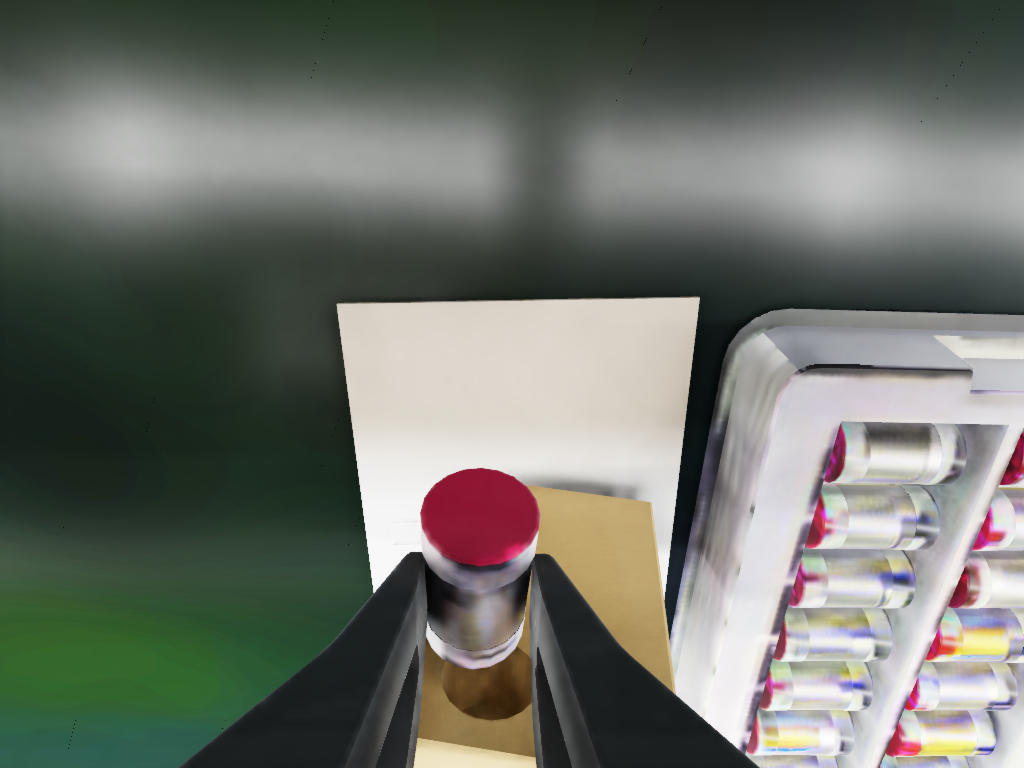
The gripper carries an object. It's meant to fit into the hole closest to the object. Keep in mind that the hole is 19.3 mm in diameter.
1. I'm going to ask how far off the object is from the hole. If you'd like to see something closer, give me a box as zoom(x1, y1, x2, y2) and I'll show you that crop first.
zoom(200, 318, 650, 768)
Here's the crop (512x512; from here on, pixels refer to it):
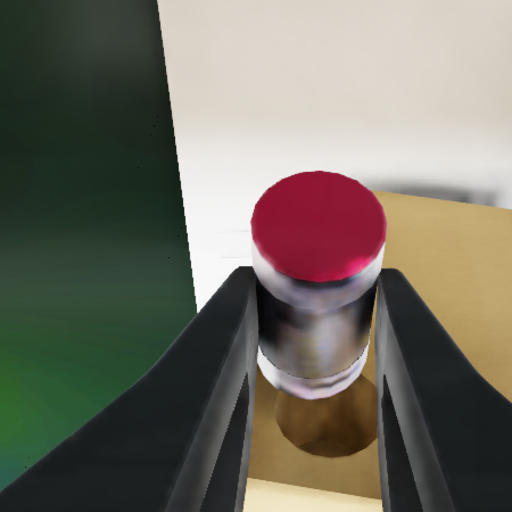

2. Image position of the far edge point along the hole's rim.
(333, 365)

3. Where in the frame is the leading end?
(311, 345)

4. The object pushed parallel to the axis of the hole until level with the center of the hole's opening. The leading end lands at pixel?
(306, 406)

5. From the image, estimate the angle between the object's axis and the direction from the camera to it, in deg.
28.6

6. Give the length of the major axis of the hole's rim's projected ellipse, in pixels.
111

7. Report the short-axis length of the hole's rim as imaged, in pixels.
92

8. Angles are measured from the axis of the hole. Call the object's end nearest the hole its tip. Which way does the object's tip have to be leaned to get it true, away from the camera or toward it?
Toward

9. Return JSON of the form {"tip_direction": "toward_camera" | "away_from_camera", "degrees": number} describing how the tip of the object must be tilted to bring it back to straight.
{"tip_direction": "toward_camera", "degrees": 16.3}

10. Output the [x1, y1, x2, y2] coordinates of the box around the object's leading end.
[254, 295, 367, 401]

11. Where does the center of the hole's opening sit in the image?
(330, 408)

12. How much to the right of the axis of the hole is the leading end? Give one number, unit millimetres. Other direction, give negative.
-4.1

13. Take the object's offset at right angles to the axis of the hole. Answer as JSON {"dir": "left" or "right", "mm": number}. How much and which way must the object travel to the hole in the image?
{"dir": "right", "mm": 4.1}

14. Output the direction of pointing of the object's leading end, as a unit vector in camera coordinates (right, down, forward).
[-0.07, 0.75, 0.66]

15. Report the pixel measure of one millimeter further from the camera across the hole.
4.7
